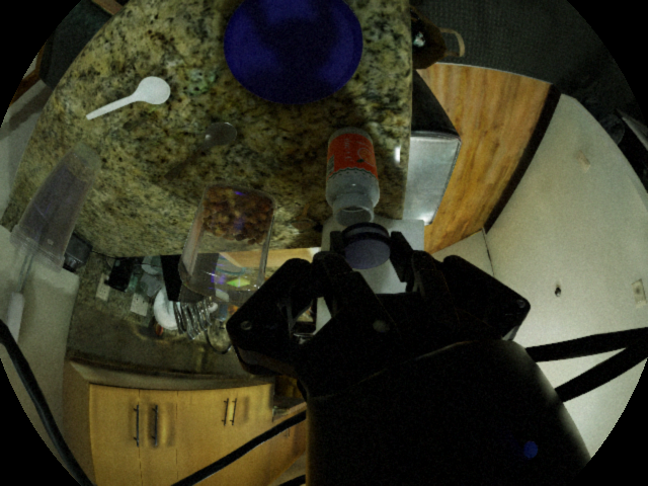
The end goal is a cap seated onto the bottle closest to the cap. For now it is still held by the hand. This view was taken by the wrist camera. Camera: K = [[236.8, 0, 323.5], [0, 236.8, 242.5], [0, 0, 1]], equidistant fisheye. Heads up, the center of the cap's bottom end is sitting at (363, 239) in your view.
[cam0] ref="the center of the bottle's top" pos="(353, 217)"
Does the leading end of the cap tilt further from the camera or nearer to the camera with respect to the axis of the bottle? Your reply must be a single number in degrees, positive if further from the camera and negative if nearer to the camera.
10.9
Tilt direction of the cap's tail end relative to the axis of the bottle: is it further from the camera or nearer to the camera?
Nearer
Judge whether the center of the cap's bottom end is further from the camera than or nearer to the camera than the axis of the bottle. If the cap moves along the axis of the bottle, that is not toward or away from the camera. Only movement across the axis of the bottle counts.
Nearer
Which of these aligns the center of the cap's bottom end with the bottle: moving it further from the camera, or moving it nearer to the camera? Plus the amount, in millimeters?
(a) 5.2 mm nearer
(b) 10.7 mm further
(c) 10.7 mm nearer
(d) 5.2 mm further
b
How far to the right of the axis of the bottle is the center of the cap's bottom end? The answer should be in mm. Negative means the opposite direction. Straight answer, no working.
7.7
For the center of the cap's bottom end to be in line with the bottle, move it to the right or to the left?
Left
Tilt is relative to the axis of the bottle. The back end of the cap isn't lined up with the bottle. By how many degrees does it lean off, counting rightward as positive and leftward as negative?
+3.6°
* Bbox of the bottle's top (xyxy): [332, 204, 374, 228]
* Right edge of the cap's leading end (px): (389, 237)
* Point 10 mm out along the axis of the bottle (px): (353, 227)
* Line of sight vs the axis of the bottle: 55.5 degrees
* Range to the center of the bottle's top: 20.6 cm
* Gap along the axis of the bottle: 28.2 mm
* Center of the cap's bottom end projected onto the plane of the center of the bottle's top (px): (362, 210)
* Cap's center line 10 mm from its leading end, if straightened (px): (364, 251)
